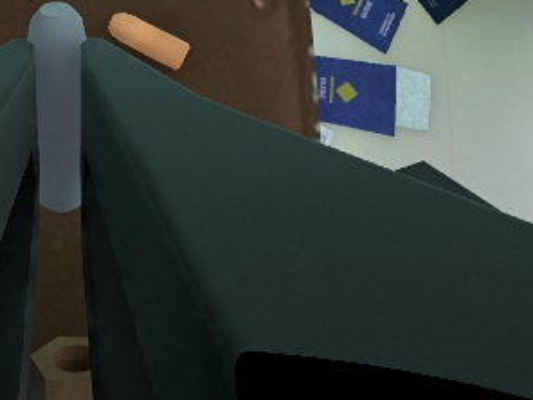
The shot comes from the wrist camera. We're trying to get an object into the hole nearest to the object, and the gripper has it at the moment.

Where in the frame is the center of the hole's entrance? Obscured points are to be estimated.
[76, 358]
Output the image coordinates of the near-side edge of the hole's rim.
[76, 372]
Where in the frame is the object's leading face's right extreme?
[86, 196]
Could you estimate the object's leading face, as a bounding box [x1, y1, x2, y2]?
[36, 181, 86, 214]
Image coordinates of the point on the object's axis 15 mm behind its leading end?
[58, 106]
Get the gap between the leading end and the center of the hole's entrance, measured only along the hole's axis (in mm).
26.1
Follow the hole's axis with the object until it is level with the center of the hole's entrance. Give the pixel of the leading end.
[65, 359]
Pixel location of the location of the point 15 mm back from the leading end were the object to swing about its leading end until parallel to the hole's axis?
[58, 87]
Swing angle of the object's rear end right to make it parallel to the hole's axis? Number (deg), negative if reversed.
0
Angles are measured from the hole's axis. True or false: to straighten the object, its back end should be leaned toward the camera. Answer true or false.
false
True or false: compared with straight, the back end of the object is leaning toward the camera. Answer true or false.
true
